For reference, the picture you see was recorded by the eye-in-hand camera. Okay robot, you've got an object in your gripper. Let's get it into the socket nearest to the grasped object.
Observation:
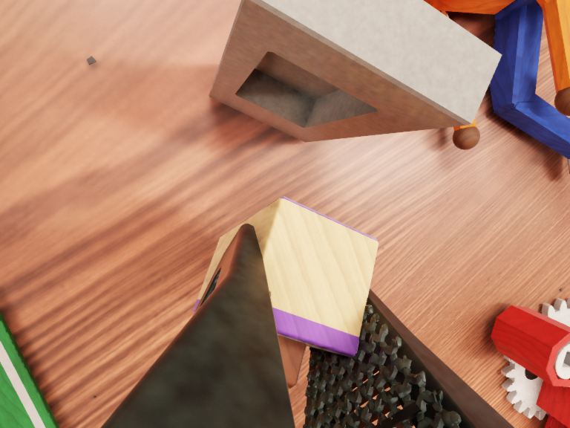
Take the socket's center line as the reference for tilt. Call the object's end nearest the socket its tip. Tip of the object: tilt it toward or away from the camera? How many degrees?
Toward, 23°
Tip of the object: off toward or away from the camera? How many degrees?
Away, 23°
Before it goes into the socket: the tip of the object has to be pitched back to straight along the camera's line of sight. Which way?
Toward the lens
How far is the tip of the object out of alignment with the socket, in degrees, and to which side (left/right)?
4 degrees, left
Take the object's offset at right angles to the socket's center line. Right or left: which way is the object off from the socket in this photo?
It's off to the right.
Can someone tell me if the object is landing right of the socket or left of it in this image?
It's landing right of it.
